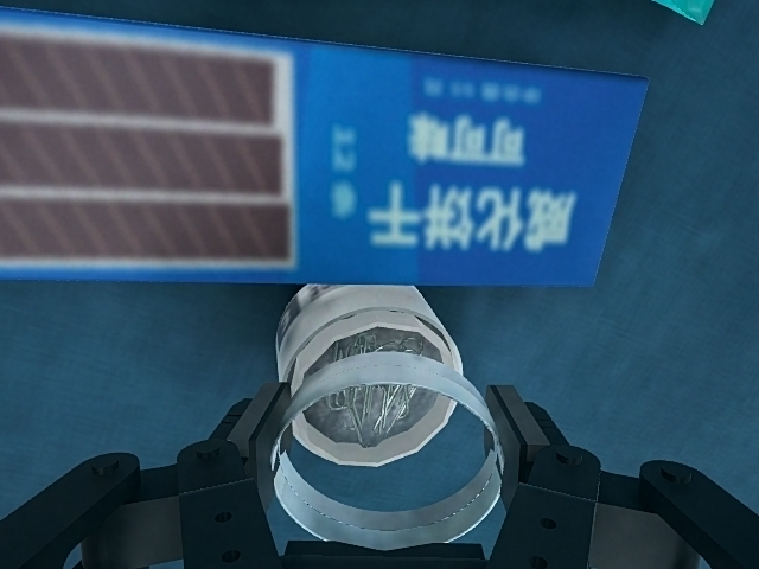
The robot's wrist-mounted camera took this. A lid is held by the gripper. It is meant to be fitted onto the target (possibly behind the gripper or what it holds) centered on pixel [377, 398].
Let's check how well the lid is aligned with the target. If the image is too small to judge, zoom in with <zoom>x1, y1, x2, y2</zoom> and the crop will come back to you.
<zoom>240, 239, 570, 569</zoom>
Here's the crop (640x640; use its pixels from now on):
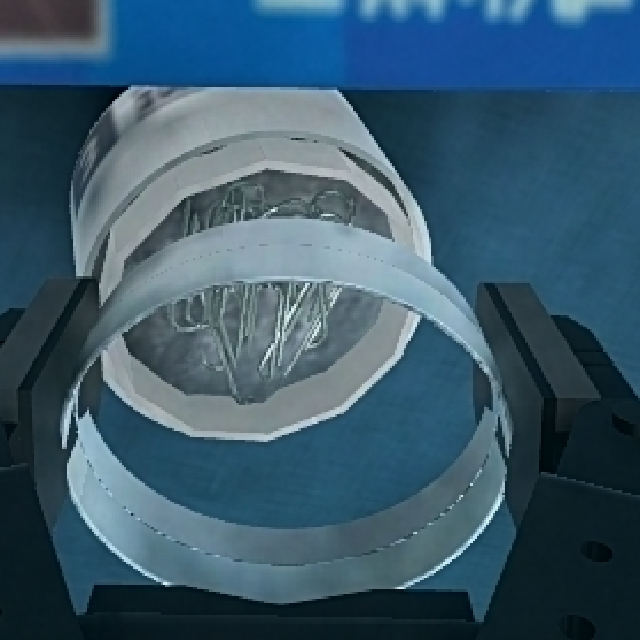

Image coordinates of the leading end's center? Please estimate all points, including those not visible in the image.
(285, 387)

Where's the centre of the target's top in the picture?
(267, 309)

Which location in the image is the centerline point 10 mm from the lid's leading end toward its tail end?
(285, 441)

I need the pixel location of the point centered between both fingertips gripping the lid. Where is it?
(286, 347)

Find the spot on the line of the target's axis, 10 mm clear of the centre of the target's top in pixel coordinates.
(282, 349)

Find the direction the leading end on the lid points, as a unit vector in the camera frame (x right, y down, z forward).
[0.02, -0.45, 0.89]

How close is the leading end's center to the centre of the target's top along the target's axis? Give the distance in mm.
15 mm

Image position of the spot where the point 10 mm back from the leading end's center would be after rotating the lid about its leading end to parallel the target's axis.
(302, 436)

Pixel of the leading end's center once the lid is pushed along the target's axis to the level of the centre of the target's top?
(263, 324)

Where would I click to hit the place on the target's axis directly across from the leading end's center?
(290, 370)

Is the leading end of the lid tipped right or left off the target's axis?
right

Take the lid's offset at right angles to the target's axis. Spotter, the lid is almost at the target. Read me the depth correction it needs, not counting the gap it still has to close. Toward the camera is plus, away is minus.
+2 mm

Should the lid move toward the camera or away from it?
toward

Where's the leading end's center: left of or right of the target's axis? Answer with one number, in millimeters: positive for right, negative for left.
-1
